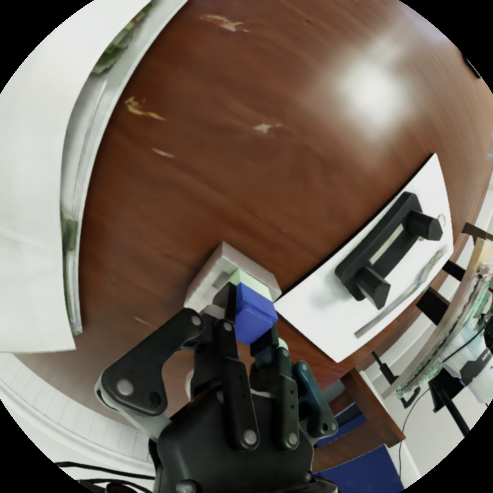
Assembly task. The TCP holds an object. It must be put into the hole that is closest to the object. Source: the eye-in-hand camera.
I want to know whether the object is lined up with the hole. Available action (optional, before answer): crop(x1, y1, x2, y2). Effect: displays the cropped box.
crop(170, 220, 300, 350)
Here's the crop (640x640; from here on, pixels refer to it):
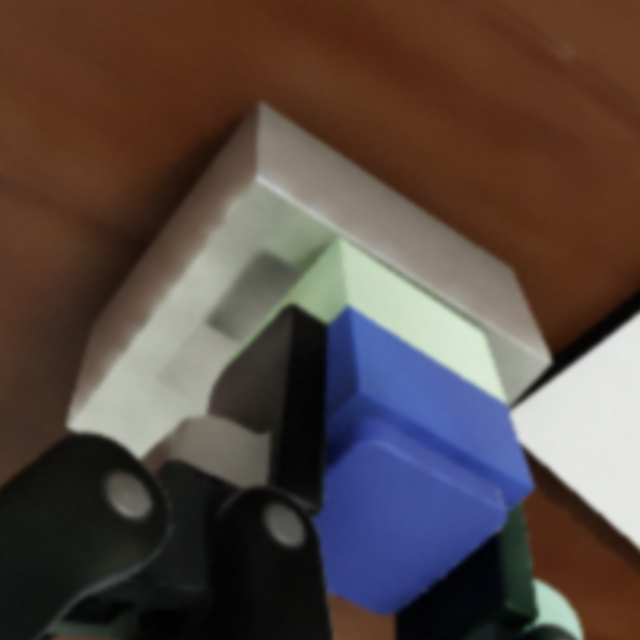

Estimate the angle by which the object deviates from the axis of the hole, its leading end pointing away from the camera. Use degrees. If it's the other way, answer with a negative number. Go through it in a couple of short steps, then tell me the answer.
Leading end at (353, 349)
30 mm back along its center line: (369, 468)
If it were straight, that would be at (369, 465)
The difference has a component of 3.5 px farther from the camera
At about 5.12 px/mm, that's 3.5 / 5.12 = 0.7 mm
Its tail end leans asin(0.7 / 30) = 1° that way, so its leading end points closer to the camera
So: -1

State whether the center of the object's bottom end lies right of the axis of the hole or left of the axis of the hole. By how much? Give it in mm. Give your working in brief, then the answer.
Leading end at (353, 349), hole at (284, 361)
Gap along the axis ≈ 1.7 mm
Pushed straight in, it lands at (352, 344)
Its miss has a component of 68.9 px right
Scale that way ≈ 5.85 px/mm
Offset = 68.9 / 5.85 = 11.8 mm
So: 11.8 mm right

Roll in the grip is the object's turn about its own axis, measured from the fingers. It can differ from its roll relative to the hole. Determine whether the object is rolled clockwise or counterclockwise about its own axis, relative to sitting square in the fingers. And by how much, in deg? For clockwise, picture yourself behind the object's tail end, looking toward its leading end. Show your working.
Across its leading end, its midline runs from (296, 408) to (414, 286)
Square in the fingers, that would run from (295, 408) to (415, 286)
So it's rolled about 0°
So: 0°

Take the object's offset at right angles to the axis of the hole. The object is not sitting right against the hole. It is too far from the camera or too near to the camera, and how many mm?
Too near to the camera, by 2.5 mm.

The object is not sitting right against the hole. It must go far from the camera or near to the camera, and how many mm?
Far from the camera, by 2.5 mm.

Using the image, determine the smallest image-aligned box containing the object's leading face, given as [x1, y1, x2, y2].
[222, 235, 484, 447]

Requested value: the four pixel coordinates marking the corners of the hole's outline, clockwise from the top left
(260, 245), (417, 341), (306, 461), (154, 379)

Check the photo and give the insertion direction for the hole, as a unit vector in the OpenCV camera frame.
[-0.10, -0.37, 0.92]

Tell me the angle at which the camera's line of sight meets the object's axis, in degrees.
36

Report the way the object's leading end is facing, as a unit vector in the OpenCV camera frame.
[-0.10, -0.39, 0.92]

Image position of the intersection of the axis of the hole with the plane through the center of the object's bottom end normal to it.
(285, 367)
